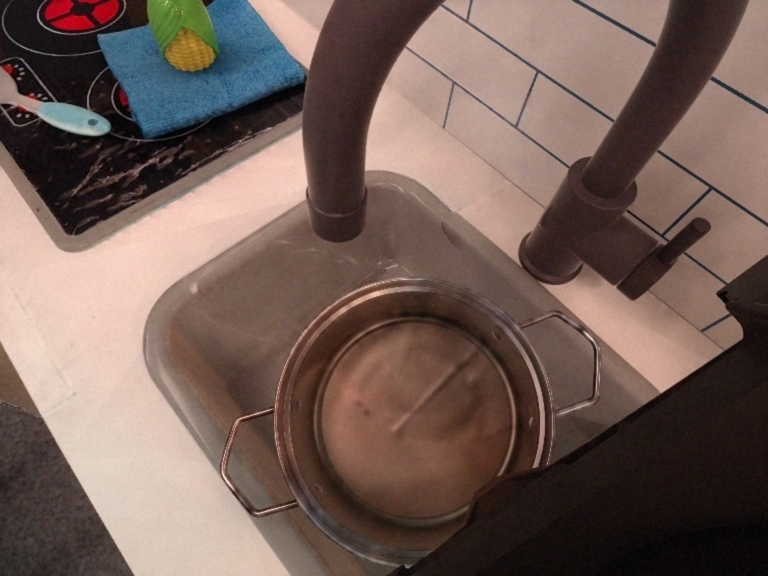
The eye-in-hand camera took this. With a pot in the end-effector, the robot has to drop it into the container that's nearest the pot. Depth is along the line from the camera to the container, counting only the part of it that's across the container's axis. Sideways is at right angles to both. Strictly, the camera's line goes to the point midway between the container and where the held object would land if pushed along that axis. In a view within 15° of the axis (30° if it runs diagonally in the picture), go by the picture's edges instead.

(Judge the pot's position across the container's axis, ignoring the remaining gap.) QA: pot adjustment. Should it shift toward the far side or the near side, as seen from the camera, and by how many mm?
Far side, 20.8 mm
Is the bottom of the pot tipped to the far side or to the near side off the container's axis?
Far side
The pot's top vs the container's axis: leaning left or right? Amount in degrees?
5 degrees left
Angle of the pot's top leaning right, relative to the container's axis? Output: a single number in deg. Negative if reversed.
-5
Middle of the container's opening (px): (413, 379)
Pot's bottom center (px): (414, 414)
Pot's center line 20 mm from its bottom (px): (411, 411)
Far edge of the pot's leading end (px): (451, 323)
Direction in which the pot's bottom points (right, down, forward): [0.11, 0.32, 0.94]
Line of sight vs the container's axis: 18 degrees
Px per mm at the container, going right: 2.1
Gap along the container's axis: 22.2 mm
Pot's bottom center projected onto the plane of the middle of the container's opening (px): (408, 425)
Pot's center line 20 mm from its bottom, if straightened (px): (420, 402)
